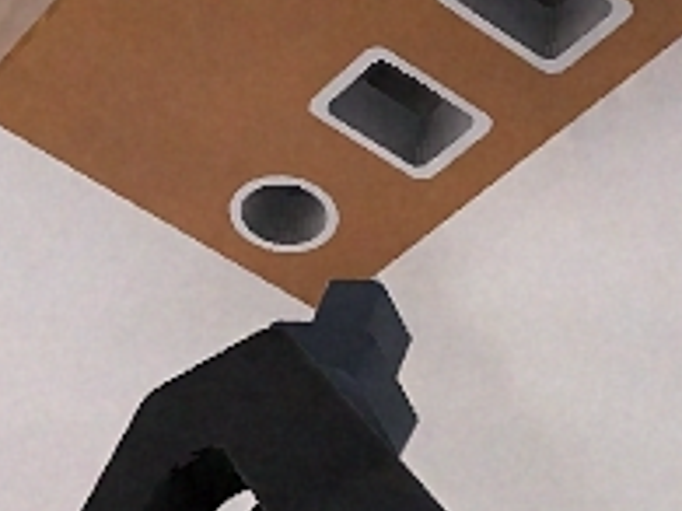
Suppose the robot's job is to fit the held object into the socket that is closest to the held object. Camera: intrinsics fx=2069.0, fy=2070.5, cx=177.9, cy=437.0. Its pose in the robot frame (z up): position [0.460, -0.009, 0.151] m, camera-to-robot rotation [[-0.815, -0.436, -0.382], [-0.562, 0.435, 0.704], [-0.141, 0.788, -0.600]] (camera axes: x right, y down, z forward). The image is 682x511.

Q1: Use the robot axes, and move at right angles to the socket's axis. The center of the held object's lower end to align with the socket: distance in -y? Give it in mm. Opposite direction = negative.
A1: 4.1
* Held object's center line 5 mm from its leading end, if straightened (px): (365, 354)
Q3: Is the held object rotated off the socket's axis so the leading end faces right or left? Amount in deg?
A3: Right, 13.3°
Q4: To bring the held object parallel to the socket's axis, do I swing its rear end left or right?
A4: Right
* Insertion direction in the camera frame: [0.14, -0.79, 0.60]
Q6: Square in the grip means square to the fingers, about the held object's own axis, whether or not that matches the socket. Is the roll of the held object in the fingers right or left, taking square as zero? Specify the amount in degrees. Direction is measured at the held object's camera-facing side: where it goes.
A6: Right, 12.0°
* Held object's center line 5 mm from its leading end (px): (352, 355)
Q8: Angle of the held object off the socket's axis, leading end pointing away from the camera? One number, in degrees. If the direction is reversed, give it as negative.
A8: -6.4
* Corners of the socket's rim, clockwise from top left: (321, 109), (380, 56), (479, 121), (419, 170)
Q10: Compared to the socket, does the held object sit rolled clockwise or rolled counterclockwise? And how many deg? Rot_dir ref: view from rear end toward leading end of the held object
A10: Clockwise, 30.8°
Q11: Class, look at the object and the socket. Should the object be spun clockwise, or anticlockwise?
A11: anticlockwise
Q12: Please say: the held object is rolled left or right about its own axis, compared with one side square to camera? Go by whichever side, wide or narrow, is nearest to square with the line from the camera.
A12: Left
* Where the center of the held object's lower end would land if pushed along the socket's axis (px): (388, 149)
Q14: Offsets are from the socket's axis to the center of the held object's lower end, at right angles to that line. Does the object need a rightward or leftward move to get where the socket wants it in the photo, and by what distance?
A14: Rightward, 0.7 mm
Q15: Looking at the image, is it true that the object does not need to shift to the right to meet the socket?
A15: No
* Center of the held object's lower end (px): (370, 311)
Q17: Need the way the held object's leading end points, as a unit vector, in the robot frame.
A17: [-0.13, -0.22, -0.97]
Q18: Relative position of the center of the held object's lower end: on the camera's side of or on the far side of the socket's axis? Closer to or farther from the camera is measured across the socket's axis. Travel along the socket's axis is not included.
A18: Far side
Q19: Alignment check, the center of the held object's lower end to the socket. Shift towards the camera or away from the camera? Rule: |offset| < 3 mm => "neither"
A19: Towards
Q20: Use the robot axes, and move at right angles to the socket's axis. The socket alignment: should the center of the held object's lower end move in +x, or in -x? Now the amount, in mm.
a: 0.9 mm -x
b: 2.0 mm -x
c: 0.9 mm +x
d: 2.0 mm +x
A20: d
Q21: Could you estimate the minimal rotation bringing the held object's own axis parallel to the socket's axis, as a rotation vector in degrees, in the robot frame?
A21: [13, -7, 0]
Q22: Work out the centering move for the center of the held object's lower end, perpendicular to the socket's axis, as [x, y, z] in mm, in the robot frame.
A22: [2.0, -4.1, 0.0]
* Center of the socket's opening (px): (400, 115)
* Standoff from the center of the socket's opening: 20.2 mm
